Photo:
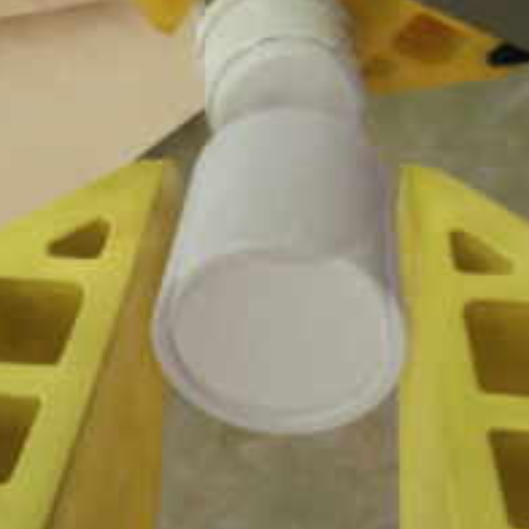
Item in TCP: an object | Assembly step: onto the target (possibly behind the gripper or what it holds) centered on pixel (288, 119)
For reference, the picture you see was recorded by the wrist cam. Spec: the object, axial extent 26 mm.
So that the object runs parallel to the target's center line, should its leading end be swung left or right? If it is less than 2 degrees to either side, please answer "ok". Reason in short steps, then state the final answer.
Leading end at (290,192)
20 mm back along its center line: (281,302)
If it were straight, that would be at (306,303)
The difference has a component of 24.5 px left
At about 9.35 px/mm, that's 24.5 / 9.35 = 2.6 mm
Its rear end leans asin(2.6 / 20) = 7° that way, so its leading end points right
Answer: left

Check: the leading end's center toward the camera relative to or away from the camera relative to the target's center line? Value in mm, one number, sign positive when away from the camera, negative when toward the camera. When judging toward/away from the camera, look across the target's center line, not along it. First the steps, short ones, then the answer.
Leading end at (290,192), target at (288,119)
Gap along the axis ≈ 8.3 mm
Pushed straight on, it lands at (285,156)
Its miss has a component of 35.6 px away from the camera
Scale that way ≈ 6.24 px/mm
Offset = 35.6 / 6.24 = 5.7 mm
Answer: 5.7

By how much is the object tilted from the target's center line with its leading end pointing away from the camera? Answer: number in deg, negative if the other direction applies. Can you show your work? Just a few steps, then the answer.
Leading end at (290,192)
20 mm back along its center line: (281,302)
If it were straight, that would be at (306,303)
The difference has a component of 3.4 px toward the camera
At about 7.16 px/mm, that's 3.4 / 7.16 = 0.5 mm
Its rear end leans asin(0.5 / 20) = 1° that way, so its leading end points away from the camera
Answer: 1
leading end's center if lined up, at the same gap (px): (294,153)
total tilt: 8 degrees
